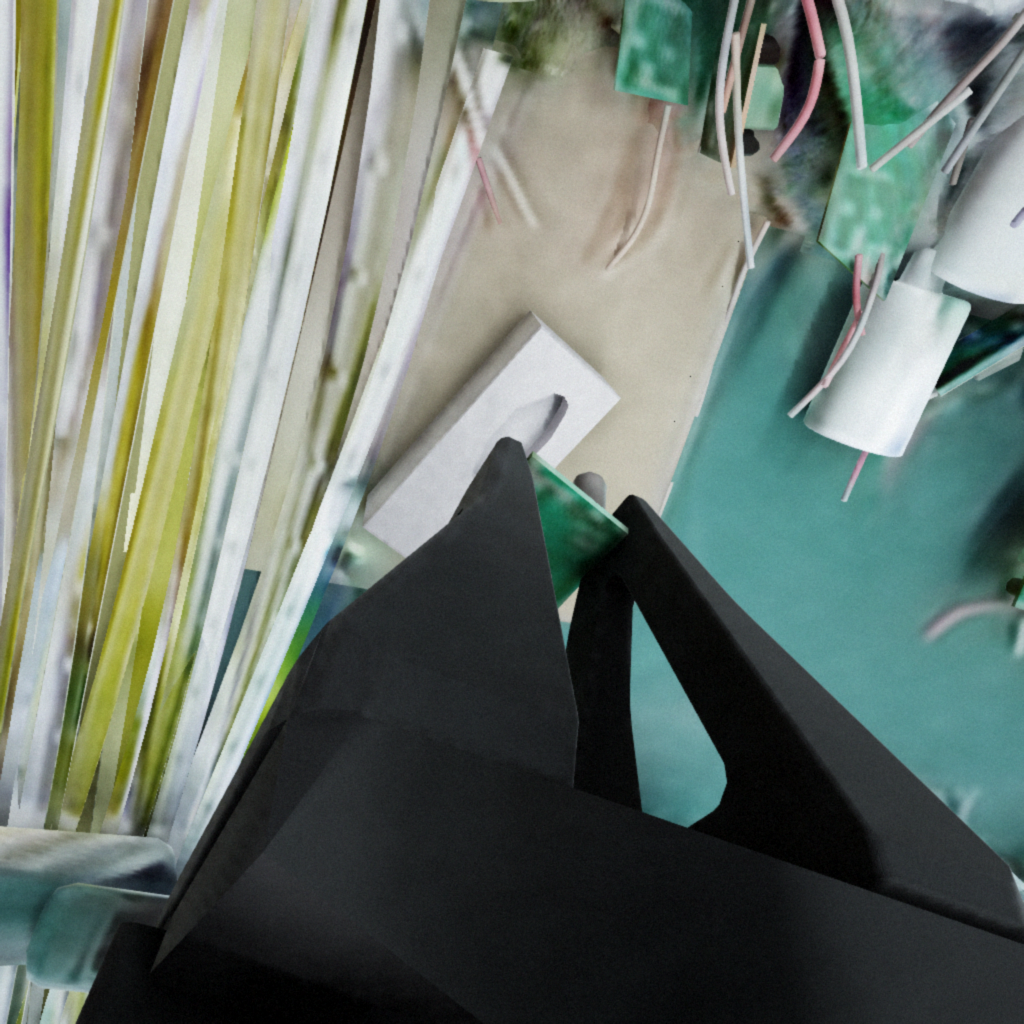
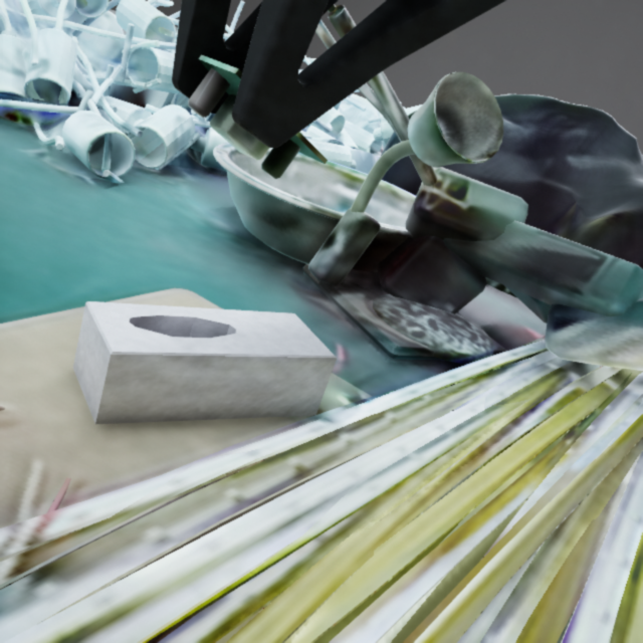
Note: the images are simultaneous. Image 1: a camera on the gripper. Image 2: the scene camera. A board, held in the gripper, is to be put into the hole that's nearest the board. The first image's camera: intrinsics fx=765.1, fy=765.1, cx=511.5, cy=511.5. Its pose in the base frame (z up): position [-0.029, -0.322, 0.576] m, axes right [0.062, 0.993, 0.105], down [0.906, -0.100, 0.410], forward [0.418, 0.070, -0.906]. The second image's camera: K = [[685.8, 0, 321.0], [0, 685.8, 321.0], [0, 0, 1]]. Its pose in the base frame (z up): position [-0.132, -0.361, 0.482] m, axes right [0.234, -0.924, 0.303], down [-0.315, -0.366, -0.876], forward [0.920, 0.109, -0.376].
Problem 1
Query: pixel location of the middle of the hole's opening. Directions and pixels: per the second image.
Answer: [185, 326]
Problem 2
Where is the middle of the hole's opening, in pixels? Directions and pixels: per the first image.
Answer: [517, 440]
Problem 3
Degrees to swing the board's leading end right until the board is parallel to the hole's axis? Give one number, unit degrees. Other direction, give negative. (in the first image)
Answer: -17
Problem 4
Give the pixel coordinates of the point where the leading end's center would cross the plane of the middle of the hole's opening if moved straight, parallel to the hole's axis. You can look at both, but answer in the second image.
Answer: [184, 336]
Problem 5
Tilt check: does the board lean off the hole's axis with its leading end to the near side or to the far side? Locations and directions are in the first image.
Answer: near side
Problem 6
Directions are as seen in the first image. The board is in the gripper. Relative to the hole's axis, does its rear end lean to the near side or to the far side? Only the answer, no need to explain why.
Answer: far side
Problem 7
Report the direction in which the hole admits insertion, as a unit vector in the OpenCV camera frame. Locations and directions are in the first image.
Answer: [-0.11, -0.41, 0.91]
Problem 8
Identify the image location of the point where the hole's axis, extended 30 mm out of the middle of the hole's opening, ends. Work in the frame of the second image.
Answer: [211, 226]
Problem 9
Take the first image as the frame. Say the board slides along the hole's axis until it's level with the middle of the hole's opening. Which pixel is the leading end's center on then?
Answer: [507, 419]
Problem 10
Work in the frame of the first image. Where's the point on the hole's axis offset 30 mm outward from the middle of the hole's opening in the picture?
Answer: [533, 486]
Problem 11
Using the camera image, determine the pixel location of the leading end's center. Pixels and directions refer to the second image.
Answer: [234, 145]
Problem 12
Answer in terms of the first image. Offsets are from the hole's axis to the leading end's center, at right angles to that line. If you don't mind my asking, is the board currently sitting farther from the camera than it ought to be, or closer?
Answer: closer
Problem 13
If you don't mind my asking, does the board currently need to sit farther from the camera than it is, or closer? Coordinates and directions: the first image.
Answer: farther
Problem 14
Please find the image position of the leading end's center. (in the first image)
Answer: [536, 506]
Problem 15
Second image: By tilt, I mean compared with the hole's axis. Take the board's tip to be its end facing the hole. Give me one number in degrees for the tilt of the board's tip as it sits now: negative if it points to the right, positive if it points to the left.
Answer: +19°
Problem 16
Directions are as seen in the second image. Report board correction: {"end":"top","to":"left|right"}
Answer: {"end":"top","to":"left"}
